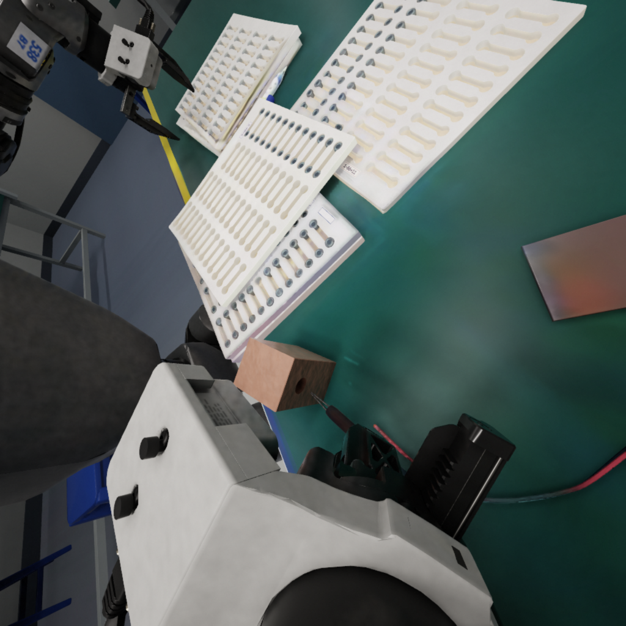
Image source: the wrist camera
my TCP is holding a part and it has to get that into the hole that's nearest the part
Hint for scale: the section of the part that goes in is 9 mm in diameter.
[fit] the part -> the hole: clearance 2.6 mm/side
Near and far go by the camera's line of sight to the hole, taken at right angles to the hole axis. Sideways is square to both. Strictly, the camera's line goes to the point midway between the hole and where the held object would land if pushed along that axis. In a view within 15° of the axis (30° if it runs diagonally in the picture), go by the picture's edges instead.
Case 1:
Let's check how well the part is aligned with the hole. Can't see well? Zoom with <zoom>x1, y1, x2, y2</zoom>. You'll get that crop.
<zoom>260, 330, 360, 430</zoom>
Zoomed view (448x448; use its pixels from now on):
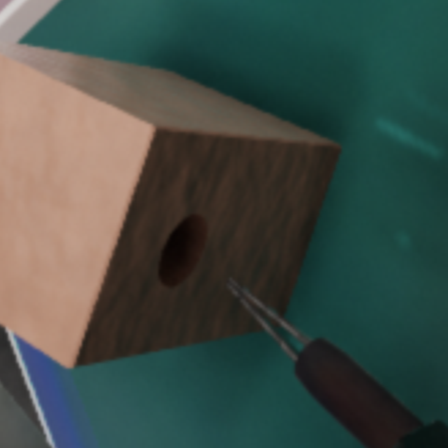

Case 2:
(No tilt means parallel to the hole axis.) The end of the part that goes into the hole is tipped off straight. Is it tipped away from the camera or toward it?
away

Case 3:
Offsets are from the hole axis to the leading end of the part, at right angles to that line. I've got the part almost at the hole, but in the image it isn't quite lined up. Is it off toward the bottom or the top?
bottom

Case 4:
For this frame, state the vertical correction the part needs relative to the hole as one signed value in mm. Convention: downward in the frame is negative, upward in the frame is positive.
+0.9 mm

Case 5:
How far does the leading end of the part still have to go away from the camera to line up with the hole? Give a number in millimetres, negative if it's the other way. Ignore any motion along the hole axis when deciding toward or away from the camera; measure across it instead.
-1.9
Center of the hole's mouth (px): [183, 250]
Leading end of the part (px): [229, 281]
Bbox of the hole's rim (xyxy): [158, 213, 207, 287]
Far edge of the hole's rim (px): [199, 259]
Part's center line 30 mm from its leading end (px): [340, 385]
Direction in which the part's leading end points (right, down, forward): [-0.61, -0.33, 0.72]
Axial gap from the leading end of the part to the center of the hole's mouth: 10.2 mm
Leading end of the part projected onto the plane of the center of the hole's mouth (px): [185, 257]
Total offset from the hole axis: 2.0 mm
